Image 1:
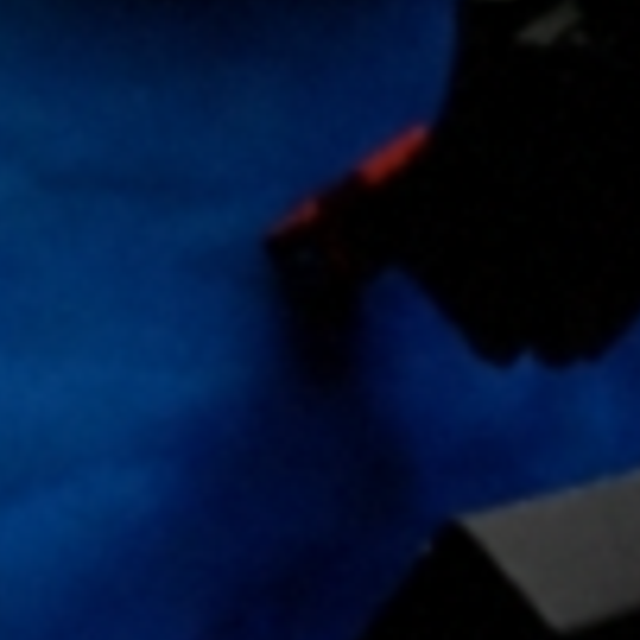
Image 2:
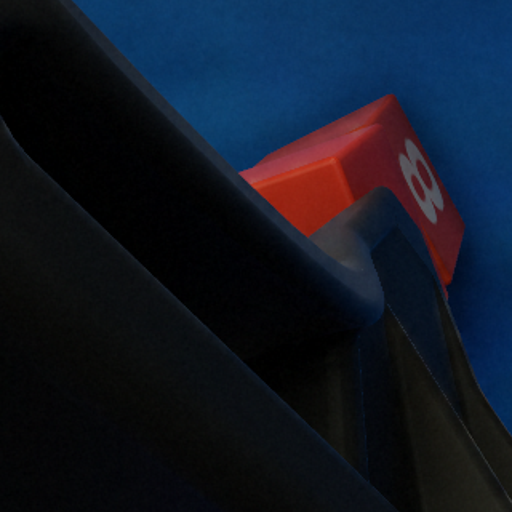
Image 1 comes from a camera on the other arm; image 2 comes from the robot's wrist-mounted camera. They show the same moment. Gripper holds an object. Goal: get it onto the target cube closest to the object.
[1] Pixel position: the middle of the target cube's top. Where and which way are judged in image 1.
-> (358, 231)
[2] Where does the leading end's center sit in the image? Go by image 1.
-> (368, 220)
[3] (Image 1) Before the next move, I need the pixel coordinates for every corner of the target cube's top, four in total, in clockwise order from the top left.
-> (304, 218), (362, 168), (410, 244), (353, 297)
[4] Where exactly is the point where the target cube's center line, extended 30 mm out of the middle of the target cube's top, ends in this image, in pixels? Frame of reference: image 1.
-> (412, 205)
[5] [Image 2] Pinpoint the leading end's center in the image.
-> (331, 236)
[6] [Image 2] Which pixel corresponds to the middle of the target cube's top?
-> (331, 240)
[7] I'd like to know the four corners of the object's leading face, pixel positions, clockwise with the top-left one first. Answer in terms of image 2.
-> (219, 178), (382, 120), (451, 298), (283, 345)
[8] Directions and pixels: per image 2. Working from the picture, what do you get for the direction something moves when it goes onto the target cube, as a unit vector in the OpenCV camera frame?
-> [0.29, -0.17, 0.94]
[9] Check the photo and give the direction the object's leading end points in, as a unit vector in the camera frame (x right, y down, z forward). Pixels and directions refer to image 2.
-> [0.34, -0.10, 0.94]
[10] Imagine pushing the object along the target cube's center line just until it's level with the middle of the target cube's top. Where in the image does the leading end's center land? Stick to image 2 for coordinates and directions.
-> (337, 227)
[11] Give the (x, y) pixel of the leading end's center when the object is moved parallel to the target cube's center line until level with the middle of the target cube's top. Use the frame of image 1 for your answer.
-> (360, 224)
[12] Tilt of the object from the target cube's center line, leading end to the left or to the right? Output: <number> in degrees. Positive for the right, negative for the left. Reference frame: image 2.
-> +3
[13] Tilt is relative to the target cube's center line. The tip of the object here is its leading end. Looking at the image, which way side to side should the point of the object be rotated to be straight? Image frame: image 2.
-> Left
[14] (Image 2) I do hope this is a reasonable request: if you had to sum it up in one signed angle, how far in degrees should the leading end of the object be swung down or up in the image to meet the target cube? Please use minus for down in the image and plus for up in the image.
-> +4°
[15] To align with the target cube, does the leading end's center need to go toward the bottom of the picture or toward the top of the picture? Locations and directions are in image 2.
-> down
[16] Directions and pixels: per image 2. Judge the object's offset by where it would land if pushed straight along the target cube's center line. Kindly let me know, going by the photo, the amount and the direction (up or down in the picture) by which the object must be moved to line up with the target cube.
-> Down, 2.3 mm
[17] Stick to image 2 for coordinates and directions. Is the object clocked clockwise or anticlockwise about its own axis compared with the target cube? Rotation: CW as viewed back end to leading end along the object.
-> clockwise
